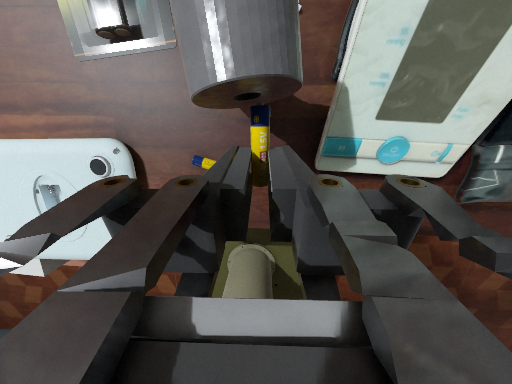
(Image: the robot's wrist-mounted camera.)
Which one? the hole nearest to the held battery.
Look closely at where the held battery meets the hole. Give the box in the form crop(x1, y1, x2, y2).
crop(190, 80, 310, 200)
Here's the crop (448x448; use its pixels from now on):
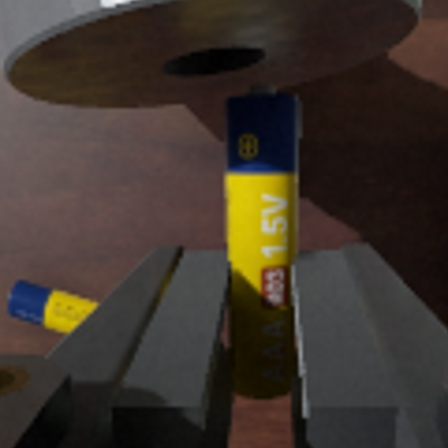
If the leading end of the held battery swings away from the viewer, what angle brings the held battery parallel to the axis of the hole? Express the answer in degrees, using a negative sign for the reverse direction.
7
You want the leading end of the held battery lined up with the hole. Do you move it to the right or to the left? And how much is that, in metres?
0.0060 m left
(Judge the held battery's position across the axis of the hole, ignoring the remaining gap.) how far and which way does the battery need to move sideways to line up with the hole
6.0 mm left
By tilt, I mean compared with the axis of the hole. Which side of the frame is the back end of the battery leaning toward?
Left
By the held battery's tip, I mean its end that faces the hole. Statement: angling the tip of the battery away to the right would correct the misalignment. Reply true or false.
false
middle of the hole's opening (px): (213, 62)
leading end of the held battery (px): (262, 84)
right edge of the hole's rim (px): (266, 54)
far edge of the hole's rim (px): (216, 74)
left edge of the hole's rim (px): (161, 70)
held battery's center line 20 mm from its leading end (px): (262, 236)
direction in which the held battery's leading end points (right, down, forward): [-0.01, -0.93, -0.38]
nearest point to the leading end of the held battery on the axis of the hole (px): (216, 86)
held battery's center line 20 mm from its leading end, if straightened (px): (280, 235)
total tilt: 10°
